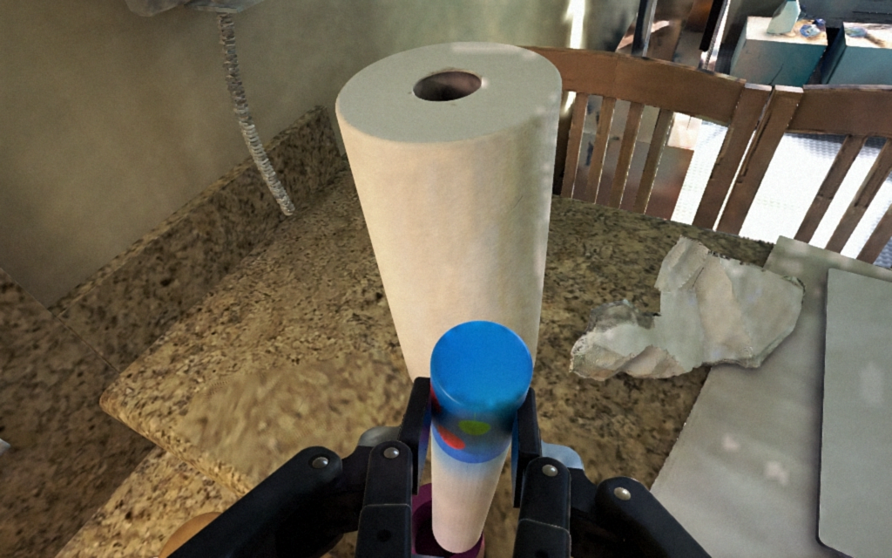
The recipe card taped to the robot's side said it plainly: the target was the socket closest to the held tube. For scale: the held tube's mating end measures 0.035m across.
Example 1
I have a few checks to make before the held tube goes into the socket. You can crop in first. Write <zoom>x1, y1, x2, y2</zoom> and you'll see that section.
<zoom>370, 368, 560, 558</zoom>
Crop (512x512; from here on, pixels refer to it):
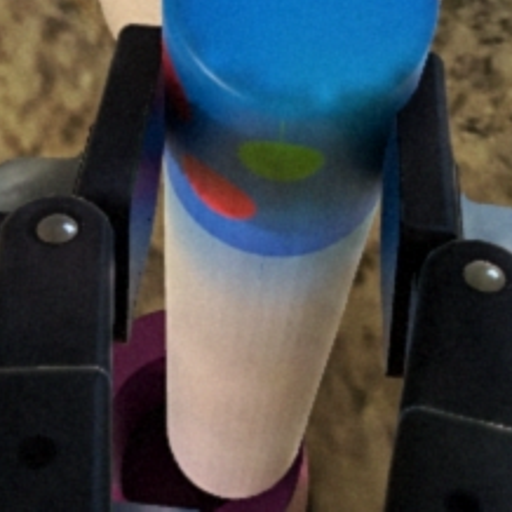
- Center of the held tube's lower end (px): (234, 423)
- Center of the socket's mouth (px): (180, 433)
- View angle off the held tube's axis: 13°
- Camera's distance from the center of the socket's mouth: 37.1 cm
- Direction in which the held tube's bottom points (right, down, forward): [0.00, 0.65, 0.76]
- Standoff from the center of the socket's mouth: 8 mm
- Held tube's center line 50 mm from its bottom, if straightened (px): (219, 357)
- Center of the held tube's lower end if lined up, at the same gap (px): (176, 424)
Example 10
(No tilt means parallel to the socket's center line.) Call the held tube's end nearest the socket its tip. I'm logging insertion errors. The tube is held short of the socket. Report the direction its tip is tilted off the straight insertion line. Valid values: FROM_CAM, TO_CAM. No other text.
FROM_CAM
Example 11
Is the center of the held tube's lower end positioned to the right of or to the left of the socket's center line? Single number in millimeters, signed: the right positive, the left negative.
14
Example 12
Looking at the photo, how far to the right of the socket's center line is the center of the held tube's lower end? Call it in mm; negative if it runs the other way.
14
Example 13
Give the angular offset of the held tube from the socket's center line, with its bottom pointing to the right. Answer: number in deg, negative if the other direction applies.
-4
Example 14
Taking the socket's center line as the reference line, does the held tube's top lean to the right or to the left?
Right
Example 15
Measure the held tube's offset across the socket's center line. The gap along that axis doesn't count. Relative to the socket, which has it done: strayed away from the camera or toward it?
toward
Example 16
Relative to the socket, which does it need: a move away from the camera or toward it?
away
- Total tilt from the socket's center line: 6°
